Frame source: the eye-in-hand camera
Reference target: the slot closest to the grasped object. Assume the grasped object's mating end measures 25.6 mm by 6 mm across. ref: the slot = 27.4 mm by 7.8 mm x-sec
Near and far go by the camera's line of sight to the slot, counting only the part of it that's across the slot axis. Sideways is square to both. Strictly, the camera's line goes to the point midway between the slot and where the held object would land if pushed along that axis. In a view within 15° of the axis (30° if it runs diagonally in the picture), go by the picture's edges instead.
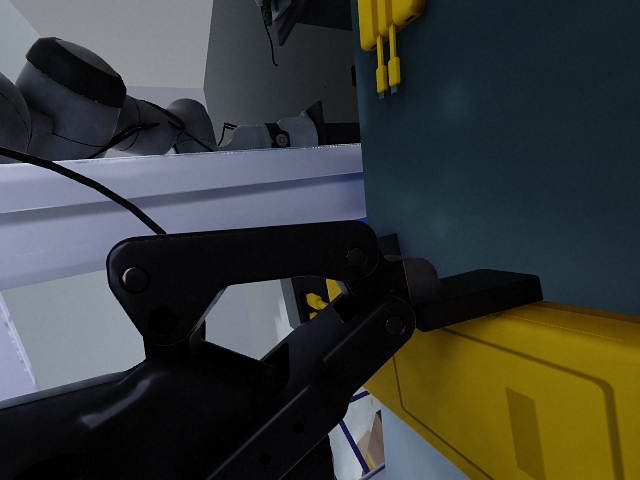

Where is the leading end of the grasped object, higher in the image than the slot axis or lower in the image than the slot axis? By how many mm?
higher, 0.4 mm
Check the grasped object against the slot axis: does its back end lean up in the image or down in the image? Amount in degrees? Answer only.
down, 1 deg
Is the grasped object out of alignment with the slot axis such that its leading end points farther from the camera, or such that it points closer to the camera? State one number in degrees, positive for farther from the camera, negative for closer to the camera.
-1
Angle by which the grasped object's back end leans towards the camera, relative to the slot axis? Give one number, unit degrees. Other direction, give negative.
-1
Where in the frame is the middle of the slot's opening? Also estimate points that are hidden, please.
[306, 306]
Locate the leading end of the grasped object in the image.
[308, 306]
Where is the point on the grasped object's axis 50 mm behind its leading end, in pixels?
[336, 322]
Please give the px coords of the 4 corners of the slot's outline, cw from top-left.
[298, 292], [306, 290], [313, 319], [305, 322]
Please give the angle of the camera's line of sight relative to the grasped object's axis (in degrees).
25 deg
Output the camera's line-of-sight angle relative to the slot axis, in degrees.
24 deg
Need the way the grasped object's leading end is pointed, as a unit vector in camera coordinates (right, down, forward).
[-0.42, 0.03, 0.91]
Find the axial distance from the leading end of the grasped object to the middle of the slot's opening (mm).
12.2 mm
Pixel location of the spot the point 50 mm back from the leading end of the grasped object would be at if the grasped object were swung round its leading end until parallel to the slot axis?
[336, 320]
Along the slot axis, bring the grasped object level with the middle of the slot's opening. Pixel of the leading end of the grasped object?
[303, 304]
